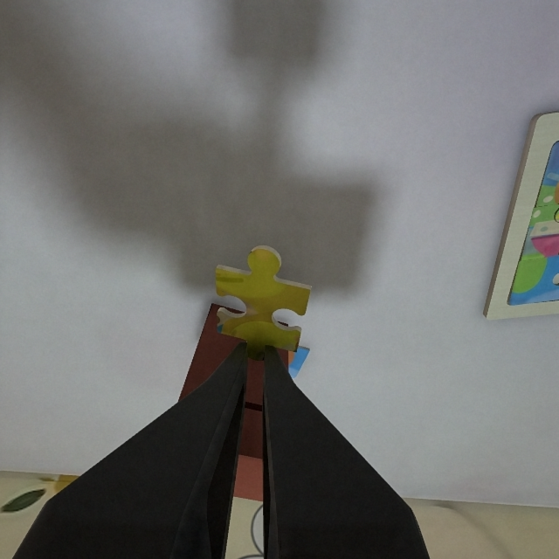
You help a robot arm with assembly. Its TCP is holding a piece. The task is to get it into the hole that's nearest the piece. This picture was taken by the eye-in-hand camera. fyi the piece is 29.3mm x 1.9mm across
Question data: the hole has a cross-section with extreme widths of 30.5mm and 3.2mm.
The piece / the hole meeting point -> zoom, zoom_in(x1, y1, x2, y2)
zoom_in(120, 230, 440, 550)
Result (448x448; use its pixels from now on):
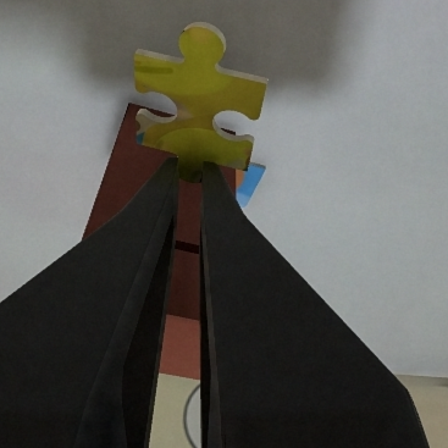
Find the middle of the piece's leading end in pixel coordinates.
(189, 179)
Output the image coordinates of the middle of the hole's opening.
(168, 242)
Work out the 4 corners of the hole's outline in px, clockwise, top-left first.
(122, 227), (214, 248), (214, 257), (120, 236)
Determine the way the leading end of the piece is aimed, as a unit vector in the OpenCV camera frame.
[-0.10, 0.77, 0.63]
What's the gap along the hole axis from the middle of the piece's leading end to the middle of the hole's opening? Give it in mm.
33.3 mm
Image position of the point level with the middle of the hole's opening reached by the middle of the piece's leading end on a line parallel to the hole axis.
(159, 251)
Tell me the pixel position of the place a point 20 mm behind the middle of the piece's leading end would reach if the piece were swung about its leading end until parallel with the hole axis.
(212, 125)
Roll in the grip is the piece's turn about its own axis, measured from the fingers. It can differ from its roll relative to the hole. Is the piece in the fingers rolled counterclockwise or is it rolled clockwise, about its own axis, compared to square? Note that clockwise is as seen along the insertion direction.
Clockwise
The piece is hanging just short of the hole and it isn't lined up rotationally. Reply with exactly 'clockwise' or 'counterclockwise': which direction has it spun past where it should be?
clockwise
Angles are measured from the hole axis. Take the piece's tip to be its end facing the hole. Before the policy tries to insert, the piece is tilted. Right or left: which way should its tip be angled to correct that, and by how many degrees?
Left, 11 degrees
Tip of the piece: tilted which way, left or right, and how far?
11° to the right
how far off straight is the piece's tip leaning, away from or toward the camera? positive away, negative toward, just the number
+9°
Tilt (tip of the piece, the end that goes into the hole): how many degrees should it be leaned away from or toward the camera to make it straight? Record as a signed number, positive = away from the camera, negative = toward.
-9°
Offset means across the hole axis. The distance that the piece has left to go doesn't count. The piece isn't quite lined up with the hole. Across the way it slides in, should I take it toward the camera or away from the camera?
away
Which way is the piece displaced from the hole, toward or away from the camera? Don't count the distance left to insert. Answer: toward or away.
toward
